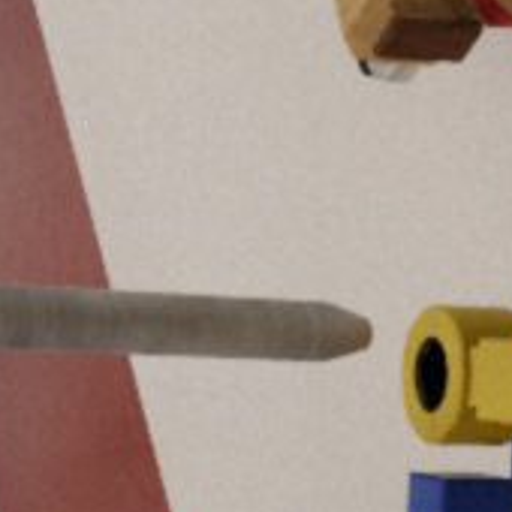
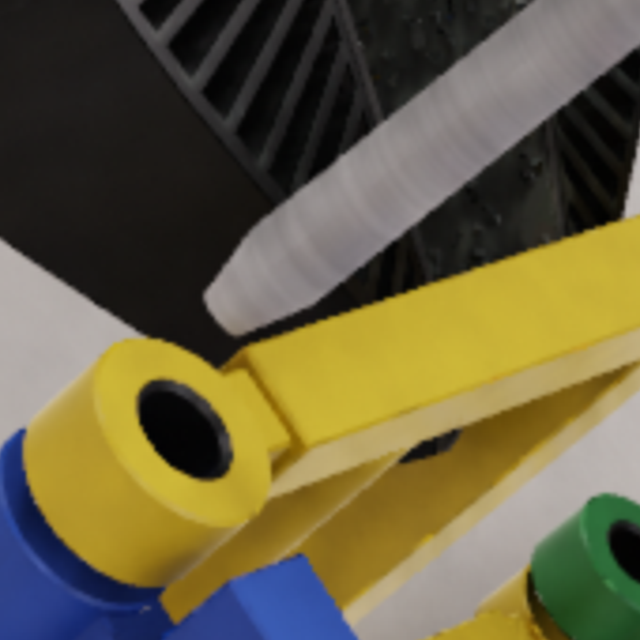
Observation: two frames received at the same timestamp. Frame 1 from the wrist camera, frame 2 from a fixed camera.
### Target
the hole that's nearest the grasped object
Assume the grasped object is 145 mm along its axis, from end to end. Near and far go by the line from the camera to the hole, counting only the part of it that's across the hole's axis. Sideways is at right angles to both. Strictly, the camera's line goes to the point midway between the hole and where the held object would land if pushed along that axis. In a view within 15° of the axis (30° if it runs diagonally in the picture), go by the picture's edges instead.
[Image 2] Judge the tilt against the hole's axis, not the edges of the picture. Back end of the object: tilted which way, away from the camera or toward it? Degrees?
Away from the camera, 15.8°
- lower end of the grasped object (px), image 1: (361, 333)
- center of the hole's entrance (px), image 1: (430, 374)
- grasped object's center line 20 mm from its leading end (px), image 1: (200, 326)
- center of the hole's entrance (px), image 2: (185, 429)
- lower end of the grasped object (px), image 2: (223, 314)
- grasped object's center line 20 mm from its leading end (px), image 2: (464, 120)
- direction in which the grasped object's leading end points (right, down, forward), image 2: [-0.74, 0.58, 0.35]
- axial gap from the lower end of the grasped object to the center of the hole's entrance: 7.6 mm
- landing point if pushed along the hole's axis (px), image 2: (150, 378)
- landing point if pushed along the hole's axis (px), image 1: (431, 335)
